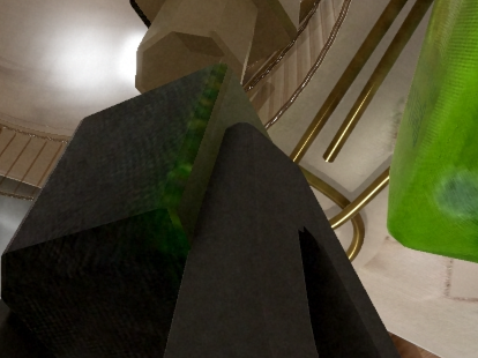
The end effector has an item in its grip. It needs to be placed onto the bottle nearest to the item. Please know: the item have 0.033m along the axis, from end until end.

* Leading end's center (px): [194, 168]
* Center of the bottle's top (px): [187, 76]
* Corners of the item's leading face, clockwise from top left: [75, 121], [226, 58], [313, 216], [169, 252]
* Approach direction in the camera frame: [0.25, -0.56, 0.79]
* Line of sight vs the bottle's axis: 31°
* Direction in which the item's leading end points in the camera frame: [0.24, -0.58, 0.78]
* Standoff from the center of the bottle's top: 29 mm
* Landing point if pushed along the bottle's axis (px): [221, 81]
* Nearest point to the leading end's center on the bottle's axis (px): [152, 161]

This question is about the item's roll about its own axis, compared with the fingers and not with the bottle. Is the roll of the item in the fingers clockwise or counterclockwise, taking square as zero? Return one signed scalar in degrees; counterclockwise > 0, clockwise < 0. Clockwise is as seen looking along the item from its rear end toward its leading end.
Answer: -8

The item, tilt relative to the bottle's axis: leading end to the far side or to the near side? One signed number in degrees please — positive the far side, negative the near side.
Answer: -1
